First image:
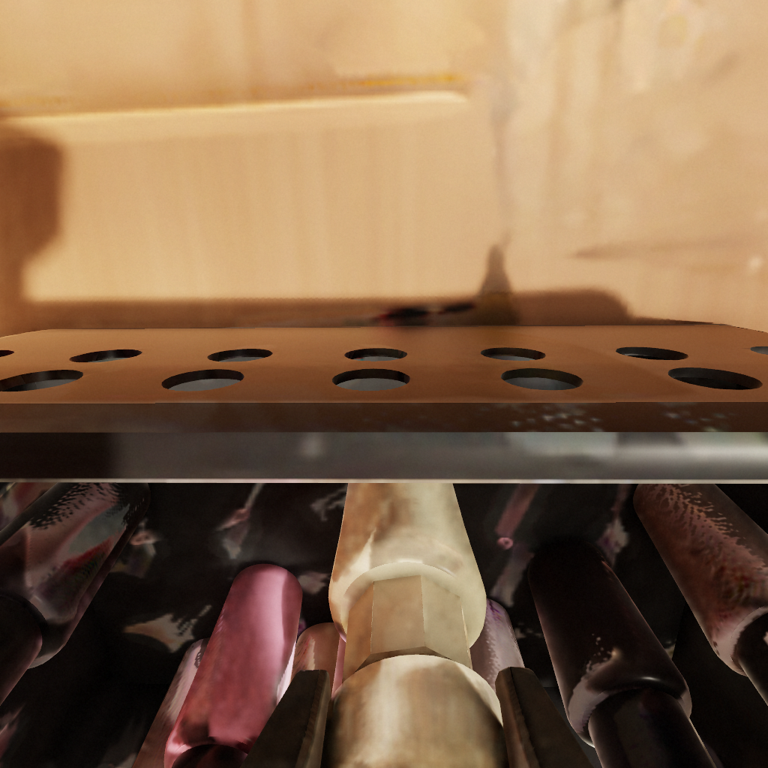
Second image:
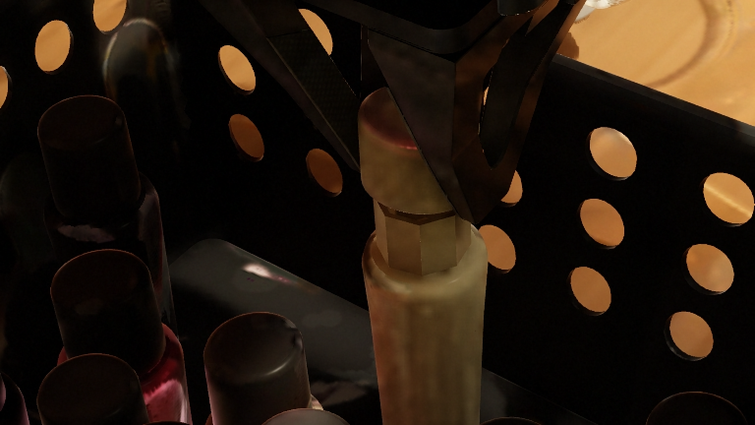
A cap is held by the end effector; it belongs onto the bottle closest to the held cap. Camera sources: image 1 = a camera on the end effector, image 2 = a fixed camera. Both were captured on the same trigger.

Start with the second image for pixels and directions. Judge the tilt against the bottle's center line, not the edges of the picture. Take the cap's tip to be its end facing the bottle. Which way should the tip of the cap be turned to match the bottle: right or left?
Right

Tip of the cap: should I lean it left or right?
Right.

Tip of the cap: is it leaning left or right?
Left.

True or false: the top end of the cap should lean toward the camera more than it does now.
True

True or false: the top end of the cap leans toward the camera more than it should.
False
